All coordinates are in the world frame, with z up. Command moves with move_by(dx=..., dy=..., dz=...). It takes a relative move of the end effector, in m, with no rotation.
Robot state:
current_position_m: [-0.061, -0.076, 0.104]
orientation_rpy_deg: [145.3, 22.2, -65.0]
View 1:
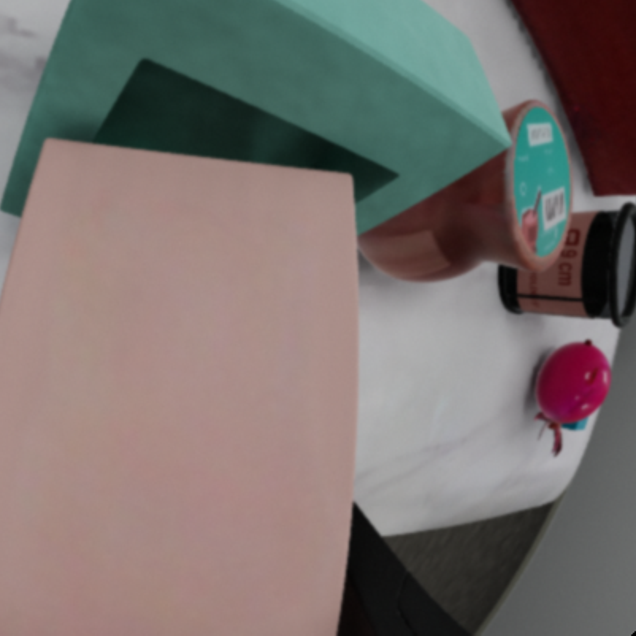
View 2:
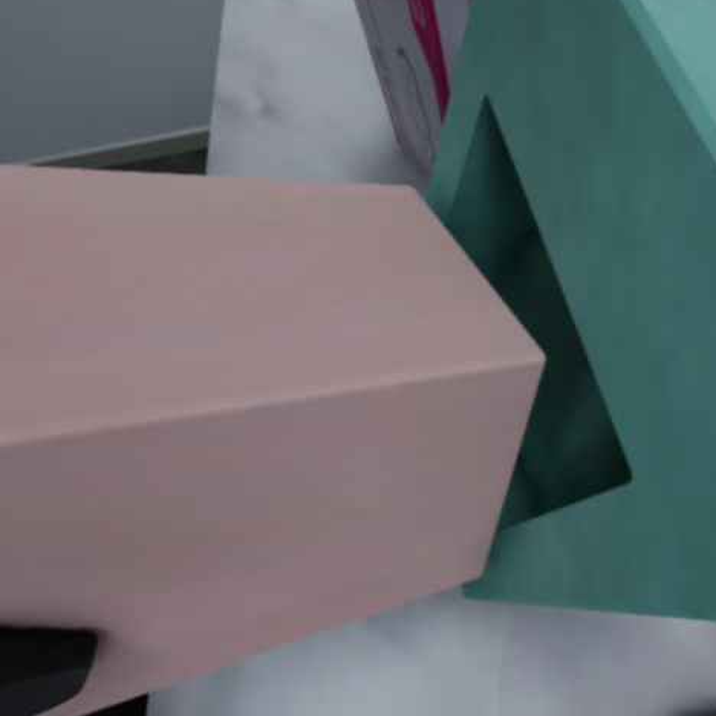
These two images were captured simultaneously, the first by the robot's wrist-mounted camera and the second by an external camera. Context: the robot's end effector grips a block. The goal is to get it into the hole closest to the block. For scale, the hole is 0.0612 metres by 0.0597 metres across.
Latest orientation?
[145.3, 22.2, -65.0]

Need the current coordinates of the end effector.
[-0.061, -0.076, 0.104]
